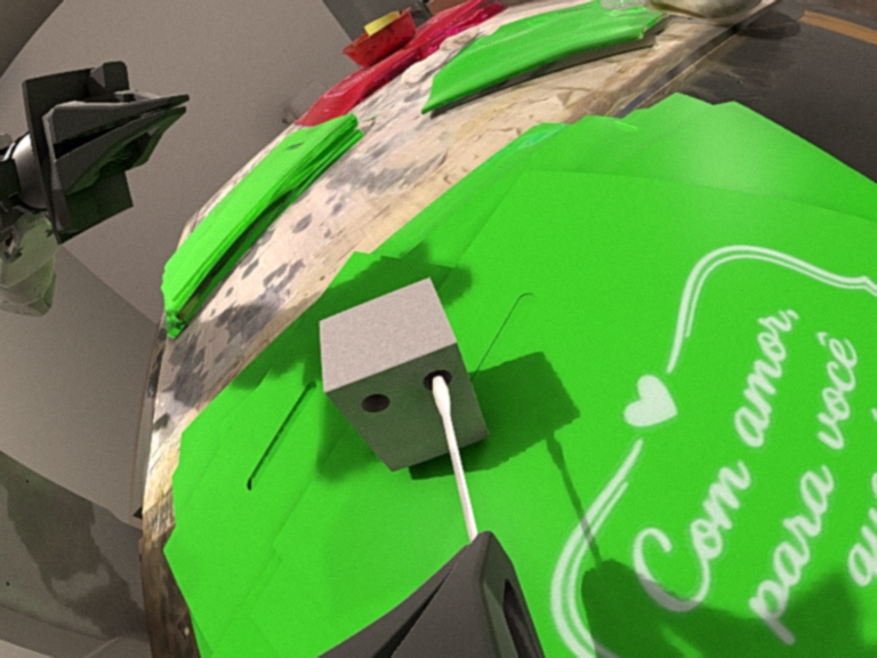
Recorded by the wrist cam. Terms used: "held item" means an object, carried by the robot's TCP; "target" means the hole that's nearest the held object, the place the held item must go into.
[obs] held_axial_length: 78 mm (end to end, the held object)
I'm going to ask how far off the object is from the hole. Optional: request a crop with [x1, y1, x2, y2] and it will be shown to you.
[380, 340, 510, 470]
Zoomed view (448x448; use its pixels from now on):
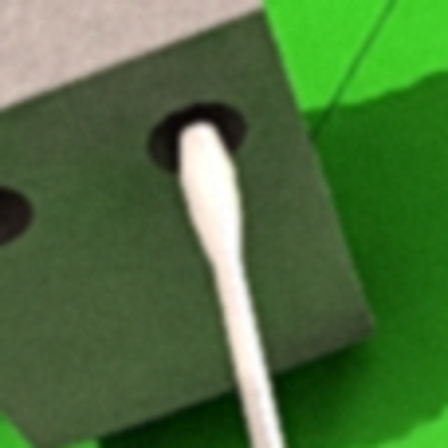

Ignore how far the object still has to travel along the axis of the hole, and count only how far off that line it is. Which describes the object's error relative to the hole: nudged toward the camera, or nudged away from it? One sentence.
It's nudged toward the camera.

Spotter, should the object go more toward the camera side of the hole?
No

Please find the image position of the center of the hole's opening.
[197, 138]

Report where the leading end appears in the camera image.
[196, 126]

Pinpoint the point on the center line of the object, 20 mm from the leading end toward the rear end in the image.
[236, 303]

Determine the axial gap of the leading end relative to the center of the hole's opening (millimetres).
1.7

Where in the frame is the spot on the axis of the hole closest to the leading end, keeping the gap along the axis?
[201, 151]

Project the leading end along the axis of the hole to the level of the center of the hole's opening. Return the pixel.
[192, 113]
